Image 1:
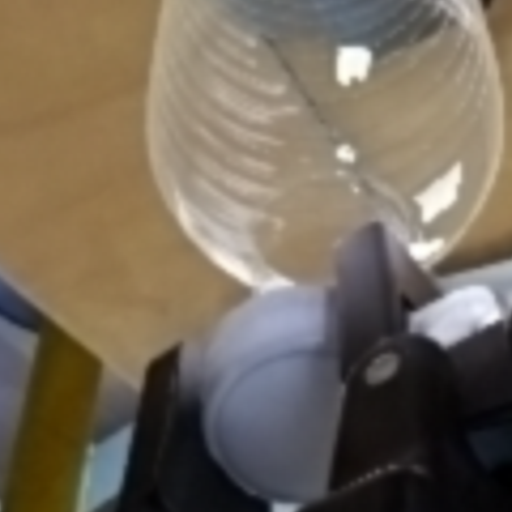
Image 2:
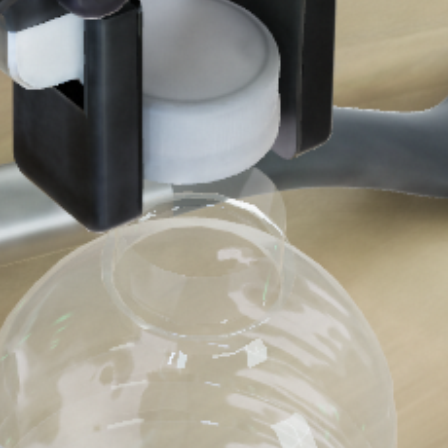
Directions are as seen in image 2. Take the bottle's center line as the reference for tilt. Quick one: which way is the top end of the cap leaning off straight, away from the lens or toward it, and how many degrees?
Away from the lens, 7°

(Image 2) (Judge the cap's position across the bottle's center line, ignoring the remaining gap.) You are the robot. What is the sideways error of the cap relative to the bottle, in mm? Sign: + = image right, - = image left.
-4 mm
